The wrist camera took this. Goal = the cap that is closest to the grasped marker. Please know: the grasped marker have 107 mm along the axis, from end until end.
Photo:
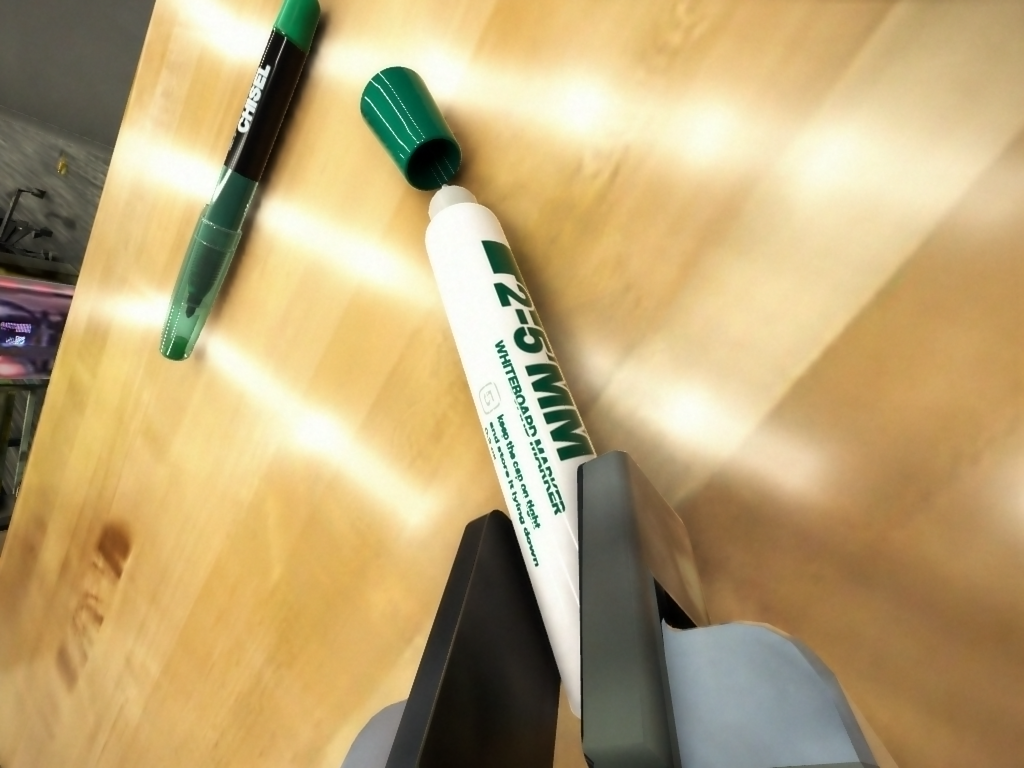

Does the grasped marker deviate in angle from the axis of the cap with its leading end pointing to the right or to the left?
Right

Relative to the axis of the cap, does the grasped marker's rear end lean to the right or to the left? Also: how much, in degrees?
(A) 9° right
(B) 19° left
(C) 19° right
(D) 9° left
D

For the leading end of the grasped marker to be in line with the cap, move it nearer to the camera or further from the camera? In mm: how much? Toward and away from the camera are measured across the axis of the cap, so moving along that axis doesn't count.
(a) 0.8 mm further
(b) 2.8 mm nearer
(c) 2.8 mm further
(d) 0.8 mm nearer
b

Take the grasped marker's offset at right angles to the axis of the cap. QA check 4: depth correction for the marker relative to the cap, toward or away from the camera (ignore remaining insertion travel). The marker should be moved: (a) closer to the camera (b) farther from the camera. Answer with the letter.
a

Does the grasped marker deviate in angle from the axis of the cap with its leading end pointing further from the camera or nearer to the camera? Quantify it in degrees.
9° further

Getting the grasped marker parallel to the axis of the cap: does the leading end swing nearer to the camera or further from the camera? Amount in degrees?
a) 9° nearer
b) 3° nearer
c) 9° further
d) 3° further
a
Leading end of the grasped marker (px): (444, 185)
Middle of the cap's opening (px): (433, 165)
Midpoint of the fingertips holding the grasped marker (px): (572, 523)
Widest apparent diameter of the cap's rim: 58 px
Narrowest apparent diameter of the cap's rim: 44 px
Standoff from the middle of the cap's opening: 4.1 mm
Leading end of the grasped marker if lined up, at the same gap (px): (441, 177)
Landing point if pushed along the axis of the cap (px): (437, 173)
